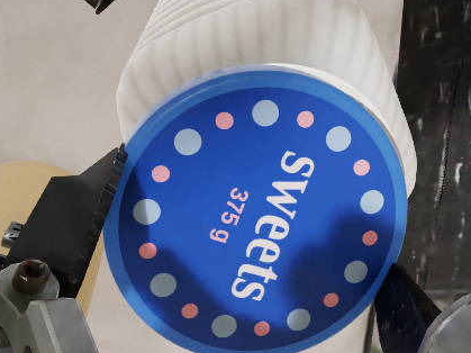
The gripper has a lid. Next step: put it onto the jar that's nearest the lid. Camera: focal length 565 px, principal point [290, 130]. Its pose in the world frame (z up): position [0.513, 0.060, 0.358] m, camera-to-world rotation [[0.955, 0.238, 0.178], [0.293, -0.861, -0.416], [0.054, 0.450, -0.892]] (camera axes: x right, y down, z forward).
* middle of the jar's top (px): [276, 199]
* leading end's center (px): [257, 209]
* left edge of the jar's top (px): [144, 204]
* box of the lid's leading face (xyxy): [105, 64, 394, 339]
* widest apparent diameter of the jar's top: 261 px
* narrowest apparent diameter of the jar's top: 218 px
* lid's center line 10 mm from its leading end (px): [262, 222]
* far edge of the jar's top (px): [278, 299]
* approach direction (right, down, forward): [-0.05, -0.45, 0.89]
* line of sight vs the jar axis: 34 deg
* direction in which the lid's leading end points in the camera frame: [-0.19, -0.22, 0.96]
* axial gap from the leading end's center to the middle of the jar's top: 13 mm
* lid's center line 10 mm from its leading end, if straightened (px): [257, 229]
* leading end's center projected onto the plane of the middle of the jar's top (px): [257, 186]
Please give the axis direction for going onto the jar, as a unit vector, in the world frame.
[0.00, 0.00, -1.00]
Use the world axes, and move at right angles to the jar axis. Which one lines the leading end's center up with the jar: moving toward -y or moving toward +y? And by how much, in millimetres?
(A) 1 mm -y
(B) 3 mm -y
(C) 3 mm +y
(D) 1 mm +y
B
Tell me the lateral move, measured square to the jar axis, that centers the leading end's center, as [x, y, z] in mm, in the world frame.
[7.5, -3.3, 0.0]
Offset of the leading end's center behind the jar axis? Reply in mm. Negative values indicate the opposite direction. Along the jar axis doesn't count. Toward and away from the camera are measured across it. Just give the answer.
-5
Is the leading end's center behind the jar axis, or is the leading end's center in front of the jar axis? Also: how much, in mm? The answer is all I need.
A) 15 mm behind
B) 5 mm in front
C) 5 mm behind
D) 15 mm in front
B
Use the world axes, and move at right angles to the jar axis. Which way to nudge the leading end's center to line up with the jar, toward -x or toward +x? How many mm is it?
8 mm +x
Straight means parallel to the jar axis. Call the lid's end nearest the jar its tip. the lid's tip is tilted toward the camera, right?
no
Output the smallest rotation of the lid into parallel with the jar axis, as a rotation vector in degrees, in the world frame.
[16, -4, 0]
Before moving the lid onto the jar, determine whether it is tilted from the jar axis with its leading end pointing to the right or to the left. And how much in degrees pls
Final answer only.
8 deg left
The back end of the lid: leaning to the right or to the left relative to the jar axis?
right
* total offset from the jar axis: 8 mm
